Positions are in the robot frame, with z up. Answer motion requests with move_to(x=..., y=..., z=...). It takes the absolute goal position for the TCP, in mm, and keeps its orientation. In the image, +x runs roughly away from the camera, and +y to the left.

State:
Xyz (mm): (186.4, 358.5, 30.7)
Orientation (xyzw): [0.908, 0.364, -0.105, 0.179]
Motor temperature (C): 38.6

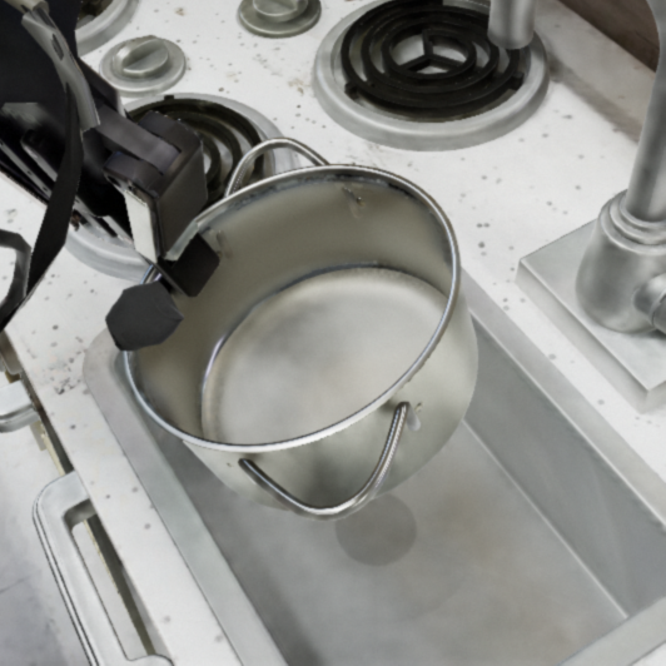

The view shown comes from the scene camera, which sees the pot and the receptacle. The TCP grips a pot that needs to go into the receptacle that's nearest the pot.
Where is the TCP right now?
(186.4, 358.5, 30.7)
